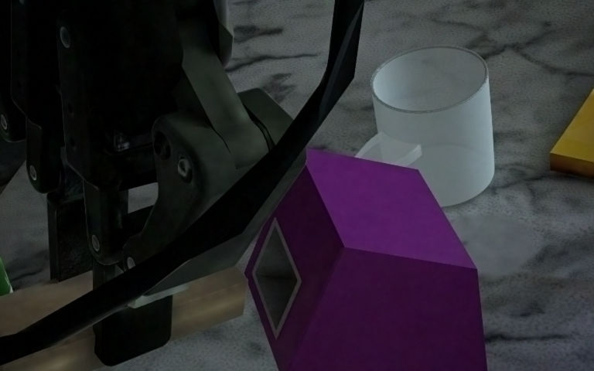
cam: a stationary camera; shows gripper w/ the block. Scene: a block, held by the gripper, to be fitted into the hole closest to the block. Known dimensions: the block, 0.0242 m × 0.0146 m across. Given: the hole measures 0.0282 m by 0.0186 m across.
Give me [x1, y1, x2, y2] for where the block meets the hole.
[160, 170, 330, 340]
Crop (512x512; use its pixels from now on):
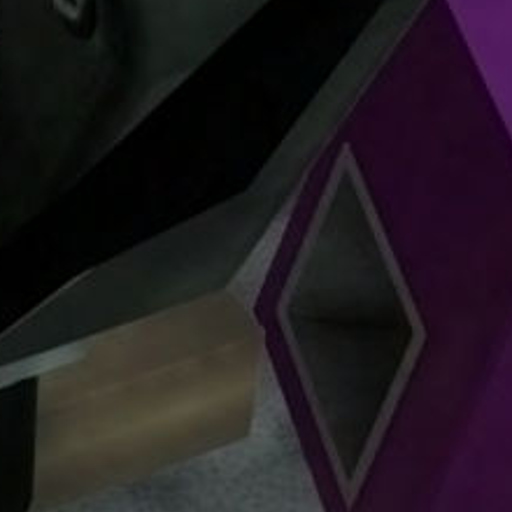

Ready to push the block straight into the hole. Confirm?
No. Swing the block's back end 25.0° toward the top of the picture and 7.3° to the far side, pivoting on its leading end. Roll it 5.3° counterclockwise, as seen from its back end. Then push it straight in.

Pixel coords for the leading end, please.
[196, 305]

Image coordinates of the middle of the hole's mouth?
[347, 321]

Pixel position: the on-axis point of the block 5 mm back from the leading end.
[152, 320]

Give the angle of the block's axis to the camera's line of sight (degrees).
65.2

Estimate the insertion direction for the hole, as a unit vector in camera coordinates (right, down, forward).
[0.91, 0.17, 0.39]

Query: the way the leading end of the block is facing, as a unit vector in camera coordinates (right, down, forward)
[0.83, -0.27, 0.48]

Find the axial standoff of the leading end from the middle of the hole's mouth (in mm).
16.3

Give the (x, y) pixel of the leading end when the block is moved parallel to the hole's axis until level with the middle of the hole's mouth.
[348, 328]
